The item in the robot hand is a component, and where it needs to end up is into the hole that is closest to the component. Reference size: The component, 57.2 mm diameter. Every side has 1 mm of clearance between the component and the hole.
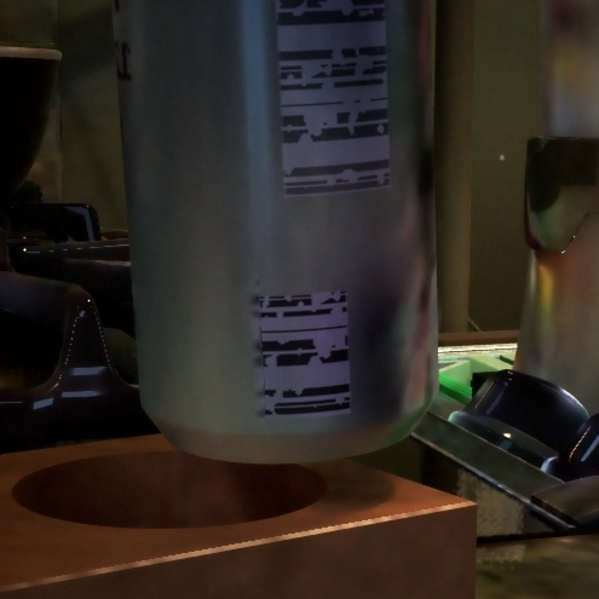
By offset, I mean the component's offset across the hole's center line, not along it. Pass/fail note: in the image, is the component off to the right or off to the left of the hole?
Off to the right
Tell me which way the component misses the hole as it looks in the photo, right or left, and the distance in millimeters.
Right, 22.9 millimeters
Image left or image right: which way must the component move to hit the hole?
Image left
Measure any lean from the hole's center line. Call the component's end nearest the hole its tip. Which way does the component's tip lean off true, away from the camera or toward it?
Away
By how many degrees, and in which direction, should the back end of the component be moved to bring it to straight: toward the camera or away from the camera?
4°, away from the camera
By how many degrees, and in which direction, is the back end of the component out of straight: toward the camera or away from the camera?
4°, toward the camera
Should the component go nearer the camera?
Yes
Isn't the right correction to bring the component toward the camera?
Yes
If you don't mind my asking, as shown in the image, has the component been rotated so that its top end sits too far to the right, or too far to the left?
Its top end sits 3° too far to the left.
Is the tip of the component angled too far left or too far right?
Too far right
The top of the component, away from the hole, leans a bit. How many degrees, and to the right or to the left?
3° to the left
